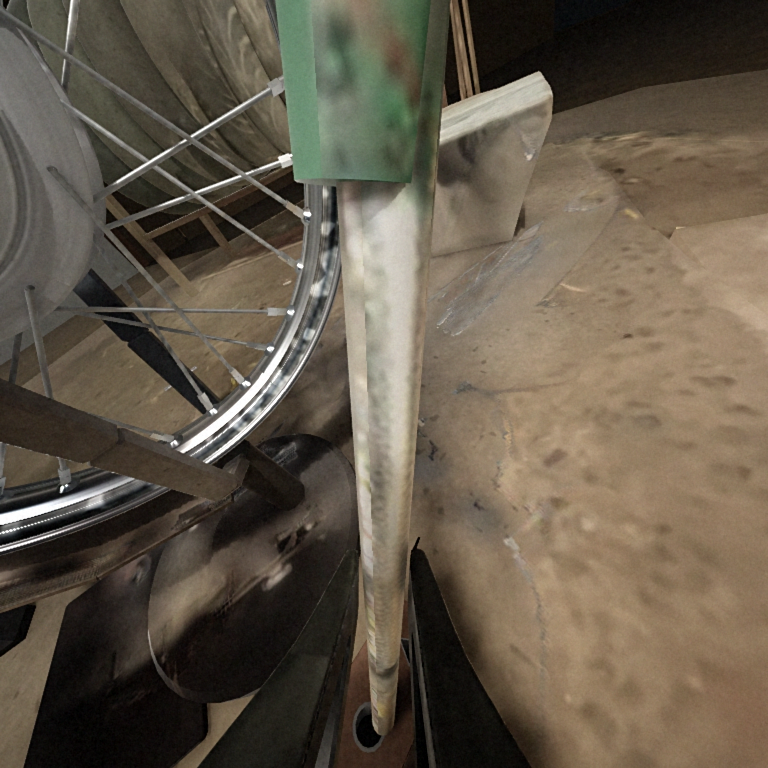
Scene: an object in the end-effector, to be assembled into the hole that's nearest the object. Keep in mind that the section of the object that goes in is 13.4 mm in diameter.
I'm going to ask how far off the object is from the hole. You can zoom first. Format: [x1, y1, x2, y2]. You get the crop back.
[350, 668, 450, 768]
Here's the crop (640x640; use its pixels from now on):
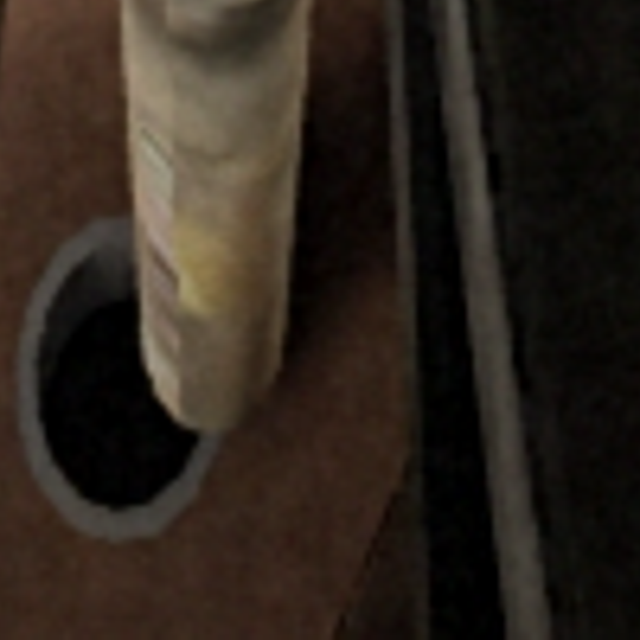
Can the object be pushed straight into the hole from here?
Not yet. Move the object 8.5 mm left and 2.7 mm down in the image. Then push it straight in.
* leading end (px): [213, 323]
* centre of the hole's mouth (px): [122, 370]
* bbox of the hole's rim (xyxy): [35, 241, 210, 509]
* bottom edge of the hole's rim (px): [118, 512]
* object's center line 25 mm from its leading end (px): [215, 247]
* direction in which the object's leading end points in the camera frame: [-0.01, 0.86, 0.51]
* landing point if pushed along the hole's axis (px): [213, 326]
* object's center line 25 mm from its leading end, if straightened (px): [216, 252]
